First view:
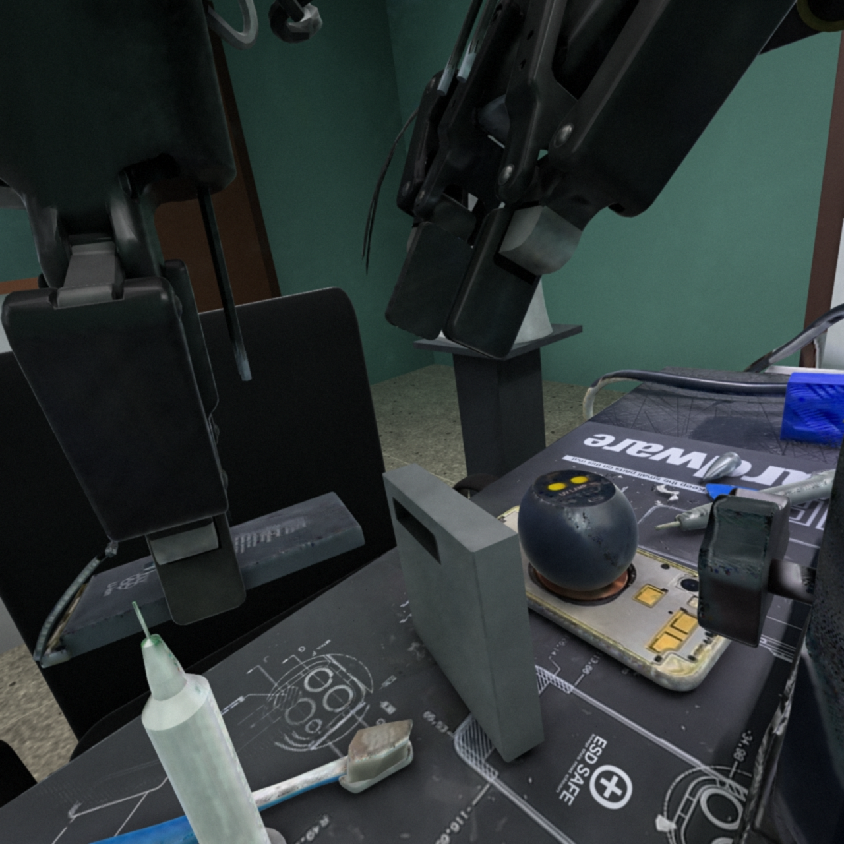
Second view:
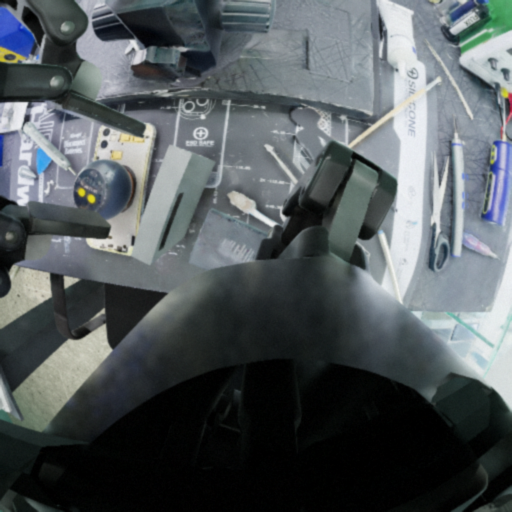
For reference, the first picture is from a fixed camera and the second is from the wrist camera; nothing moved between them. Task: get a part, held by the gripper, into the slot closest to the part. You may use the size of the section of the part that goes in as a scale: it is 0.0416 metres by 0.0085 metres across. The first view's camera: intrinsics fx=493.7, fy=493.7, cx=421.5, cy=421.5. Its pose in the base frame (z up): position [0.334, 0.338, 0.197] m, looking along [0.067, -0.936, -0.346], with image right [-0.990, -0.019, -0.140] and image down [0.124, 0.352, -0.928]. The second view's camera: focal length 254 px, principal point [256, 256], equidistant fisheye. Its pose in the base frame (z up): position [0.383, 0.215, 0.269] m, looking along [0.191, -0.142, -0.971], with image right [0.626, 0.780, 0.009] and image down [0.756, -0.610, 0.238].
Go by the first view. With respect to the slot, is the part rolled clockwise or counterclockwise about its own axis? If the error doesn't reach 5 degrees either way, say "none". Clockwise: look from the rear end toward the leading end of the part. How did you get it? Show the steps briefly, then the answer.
Across its leading end, its midline runs from [347, 504] to [352, 523]
Matched to the slot, that would run from [347, 505] to [352, 523]
So it's rolled about 2° counterclockwise
So: none
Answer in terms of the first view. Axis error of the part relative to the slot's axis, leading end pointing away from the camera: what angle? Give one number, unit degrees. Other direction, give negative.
0
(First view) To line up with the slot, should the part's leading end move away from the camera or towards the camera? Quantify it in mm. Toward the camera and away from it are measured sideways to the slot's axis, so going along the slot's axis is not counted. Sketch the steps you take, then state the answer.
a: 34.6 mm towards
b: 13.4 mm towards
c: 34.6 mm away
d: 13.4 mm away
The first view: leading end at [349, 514], slot at [413, 526]
The second view: leading end at [198, 235], slot at [170, 222]
Let g be the gap along the axis, d the offset away from the first view's camera, and s the offset downward in the first view
s ≈ -13.8 mm
In the first view it looks 22.1 mm out along the axis: 0.96 g + 0.27 d + 0.01 s = 22.1
In the second view it looks 0.3 mm across the axis (down is positive): 0.71 d - 0.71 s = 0.3
Solving: g = 26.9 mm, d = -13.4 mm
So: d
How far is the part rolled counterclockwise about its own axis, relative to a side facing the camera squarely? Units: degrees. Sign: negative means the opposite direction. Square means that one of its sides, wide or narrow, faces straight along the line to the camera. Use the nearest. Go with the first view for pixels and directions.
-24
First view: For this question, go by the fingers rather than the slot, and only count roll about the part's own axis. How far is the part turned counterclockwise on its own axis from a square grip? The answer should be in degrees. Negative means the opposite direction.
5
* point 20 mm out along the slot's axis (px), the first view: [370, 543]
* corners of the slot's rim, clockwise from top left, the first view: [392, 497], [434, 535], [439, 562], [397, 519]
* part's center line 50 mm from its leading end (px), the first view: [218, 561]
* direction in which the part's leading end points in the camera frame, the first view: [0.90, -0.28, 0.35]
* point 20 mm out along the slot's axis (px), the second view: [193, 232]
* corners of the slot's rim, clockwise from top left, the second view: [178, 195], [183, 194], [164, 245], [158, 249]
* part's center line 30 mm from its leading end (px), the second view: [237, 253]
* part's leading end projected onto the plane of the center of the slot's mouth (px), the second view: [164, 219]
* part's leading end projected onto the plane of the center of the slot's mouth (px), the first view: [411, 492]
